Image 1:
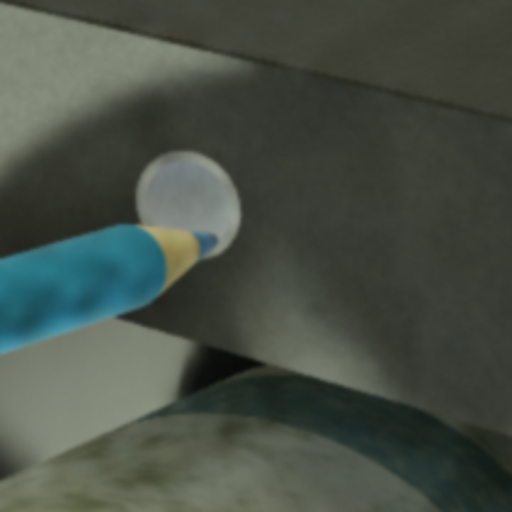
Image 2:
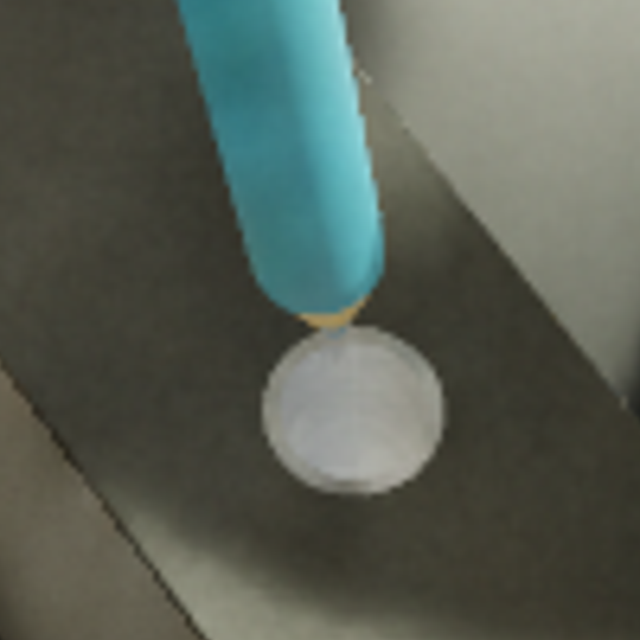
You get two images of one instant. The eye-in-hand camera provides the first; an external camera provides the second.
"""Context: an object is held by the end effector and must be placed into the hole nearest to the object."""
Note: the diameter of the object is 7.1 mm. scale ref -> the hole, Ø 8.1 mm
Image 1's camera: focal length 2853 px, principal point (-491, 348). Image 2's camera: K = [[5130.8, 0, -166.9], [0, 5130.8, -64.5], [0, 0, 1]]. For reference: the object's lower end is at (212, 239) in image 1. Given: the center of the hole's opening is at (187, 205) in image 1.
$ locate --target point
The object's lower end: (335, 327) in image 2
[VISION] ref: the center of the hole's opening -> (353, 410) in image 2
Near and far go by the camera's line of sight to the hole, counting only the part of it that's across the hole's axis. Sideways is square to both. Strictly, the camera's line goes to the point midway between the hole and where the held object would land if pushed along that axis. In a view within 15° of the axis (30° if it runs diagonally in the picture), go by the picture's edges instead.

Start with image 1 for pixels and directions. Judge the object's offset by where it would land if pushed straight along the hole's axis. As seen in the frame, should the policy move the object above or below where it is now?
Above
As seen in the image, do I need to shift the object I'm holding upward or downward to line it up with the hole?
upward
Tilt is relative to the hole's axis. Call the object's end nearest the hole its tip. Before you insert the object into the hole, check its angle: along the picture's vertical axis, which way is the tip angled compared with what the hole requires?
Down
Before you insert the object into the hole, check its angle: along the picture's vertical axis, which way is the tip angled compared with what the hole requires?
Down
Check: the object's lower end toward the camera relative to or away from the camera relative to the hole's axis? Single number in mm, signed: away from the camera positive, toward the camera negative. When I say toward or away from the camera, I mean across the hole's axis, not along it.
-1.7
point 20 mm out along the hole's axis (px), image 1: (79, 272)
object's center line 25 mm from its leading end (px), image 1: (63, 286)
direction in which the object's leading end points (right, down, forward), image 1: [0.66, -0.18, 0.73]
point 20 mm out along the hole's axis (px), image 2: (354, 264)
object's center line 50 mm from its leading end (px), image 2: (264, 29)
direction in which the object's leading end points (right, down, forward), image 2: [0.16, 0.35, 0.93]
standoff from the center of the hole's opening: 2.4 mm
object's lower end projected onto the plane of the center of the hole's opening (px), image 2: (335, 344)
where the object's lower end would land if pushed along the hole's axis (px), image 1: (225, 232)
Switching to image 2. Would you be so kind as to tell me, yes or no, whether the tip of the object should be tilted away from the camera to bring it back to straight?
No
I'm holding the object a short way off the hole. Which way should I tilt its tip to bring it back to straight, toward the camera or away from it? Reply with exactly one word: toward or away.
toward
